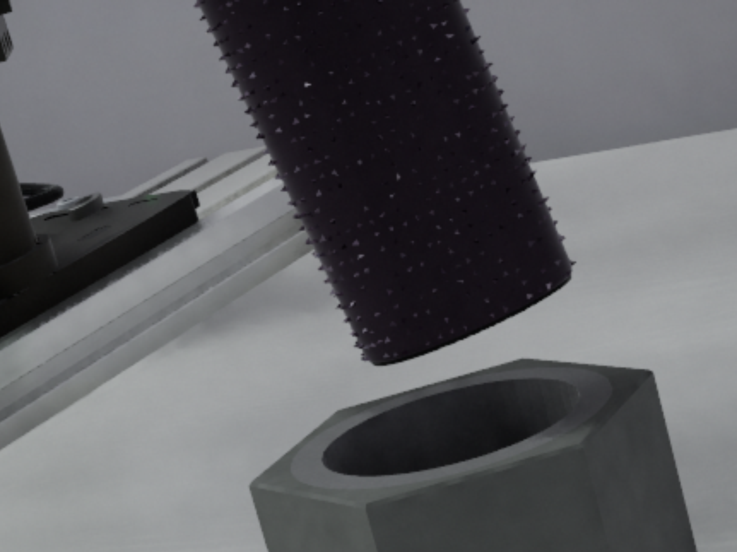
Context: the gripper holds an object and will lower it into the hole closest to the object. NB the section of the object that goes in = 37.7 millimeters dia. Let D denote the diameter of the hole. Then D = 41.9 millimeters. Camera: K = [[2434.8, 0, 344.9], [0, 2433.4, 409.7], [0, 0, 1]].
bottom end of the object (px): (472, 320)
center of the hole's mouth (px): (450, 425)
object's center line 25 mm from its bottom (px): (406, 173)
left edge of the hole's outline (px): (321, 459)
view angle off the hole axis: 74°
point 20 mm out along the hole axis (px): (418, 306)
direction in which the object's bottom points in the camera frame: [0.41, 0.90, 0.14]
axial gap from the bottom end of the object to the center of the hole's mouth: 16 mm
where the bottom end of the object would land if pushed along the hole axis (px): (497, 415)
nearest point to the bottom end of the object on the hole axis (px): (424, 331)

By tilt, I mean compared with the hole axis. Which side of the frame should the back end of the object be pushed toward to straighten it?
Right

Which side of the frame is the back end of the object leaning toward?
Left

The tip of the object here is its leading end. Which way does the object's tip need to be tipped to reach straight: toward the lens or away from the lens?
Away from the lens, by 6°.
